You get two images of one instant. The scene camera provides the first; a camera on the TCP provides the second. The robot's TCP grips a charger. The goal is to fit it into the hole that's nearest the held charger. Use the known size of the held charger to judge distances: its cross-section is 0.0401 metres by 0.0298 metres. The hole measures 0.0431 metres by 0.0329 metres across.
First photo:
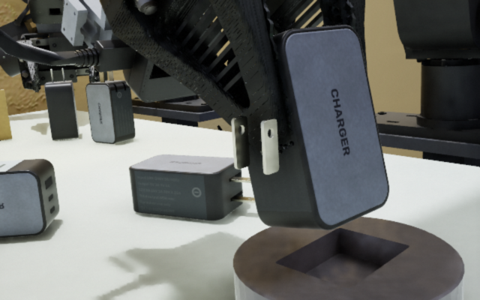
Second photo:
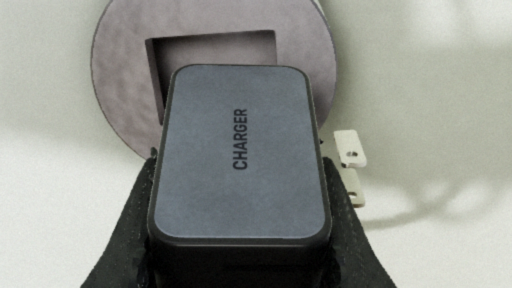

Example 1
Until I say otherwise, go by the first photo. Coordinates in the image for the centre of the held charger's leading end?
(327, 217)

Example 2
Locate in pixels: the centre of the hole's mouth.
(343, 254)

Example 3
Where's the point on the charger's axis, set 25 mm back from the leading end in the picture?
(313, 150)

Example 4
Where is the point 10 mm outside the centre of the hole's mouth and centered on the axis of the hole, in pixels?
(343, 229)

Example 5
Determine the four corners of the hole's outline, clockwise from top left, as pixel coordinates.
(273, 262), (339, 227), (410, 245), (349, 288)

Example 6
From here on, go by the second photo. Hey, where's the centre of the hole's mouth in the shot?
(214, 80)

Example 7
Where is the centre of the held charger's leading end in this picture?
(240, 102)

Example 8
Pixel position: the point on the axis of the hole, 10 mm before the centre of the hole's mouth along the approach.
(213, 92)

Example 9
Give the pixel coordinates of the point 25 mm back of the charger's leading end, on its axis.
(239, 157)

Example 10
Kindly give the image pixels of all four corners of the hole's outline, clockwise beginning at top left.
(144, 38), (275, 29), (280, 118), (160, 126)

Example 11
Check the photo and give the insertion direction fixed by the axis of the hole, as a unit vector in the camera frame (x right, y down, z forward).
[-0.01, -0.50, 0.87]

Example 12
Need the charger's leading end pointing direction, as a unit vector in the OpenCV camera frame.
[-0.02, -0.67, 0.74]

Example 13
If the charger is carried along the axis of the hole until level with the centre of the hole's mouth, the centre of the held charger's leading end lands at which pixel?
(240, 80)

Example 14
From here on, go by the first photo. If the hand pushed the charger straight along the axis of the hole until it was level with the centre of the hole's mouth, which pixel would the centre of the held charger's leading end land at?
(328, 261)

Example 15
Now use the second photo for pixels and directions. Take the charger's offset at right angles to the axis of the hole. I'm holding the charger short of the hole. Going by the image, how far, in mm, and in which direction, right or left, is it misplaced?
8.8 mm, right

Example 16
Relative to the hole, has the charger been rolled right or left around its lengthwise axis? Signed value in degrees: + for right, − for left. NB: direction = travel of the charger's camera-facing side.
5.9

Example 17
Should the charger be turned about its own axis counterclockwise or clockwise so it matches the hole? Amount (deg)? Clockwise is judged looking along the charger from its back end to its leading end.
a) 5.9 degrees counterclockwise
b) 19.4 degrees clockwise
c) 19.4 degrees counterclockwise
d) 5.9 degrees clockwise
a

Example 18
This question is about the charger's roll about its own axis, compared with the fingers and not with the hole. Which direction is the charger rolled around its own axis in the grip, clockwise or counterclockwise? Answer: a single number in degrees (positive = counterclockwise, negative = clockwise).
-1.1

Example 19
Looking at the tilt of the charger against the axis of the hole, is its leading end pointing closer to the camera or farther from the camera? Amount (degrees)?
12.3 degrees closer

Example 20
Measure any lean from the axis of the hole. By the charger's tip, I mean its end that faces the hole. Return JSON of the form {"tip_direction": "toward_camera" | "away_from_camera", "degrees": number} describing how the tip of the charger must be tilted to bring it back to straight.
{"tip_direction": "away_from_camera", "degrees": 12.3}

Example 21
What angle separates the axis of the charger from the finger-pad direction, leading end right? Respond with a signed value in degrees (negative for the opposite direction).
0.2
